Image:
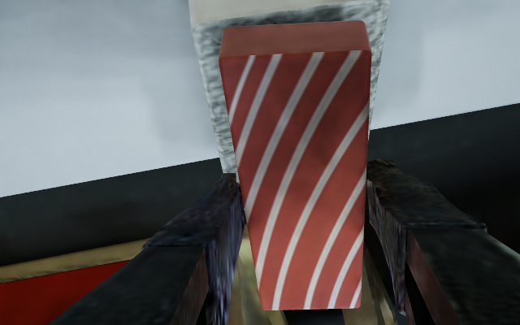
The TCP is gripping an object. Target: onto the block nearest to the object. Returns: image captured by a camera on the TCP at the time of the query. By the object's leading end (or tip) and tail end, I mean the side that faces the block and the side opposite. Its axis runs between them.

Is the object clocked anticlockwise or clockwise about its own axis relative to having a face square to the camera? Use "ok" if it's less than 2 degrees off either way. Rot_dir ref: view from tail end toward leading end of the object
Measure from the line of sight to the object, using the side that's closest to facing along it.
ok
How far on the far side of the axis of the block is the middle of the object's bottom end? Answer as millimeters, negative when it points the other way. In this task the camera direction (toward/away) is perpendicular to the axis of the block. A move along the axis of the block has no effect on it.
0.0
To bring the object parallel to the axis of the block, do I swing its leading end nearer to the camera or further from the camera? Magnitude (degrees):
15 degrees nearer
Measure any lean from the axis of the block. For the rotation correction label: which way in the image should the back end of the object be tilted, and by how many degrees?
Right, 7°
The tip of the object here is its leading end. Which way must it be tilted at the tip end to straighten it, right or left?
left
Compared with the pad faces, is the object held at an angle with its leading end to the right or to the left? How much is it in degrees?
1 degree left
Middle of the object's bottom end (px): (302, 173)
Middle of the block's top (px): (294, 128)
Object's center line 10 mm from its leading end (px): (303, 206)
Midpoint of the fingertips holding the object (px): (303, 181)
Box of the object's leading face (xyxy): [222, 15, 365, 276]
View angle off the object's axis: 44 degrees
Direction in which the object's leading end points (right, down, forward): [0.03, -0.68, 0.73]
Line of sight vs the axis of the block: 54 degrees
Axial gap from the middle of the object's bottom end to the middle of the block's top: 12.5 mm
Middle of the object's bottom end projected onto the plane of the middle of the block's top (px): (293, 128)
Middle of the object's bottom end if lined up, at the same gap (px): (303, 173)
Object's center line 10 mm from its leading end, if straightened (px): (310, 212)
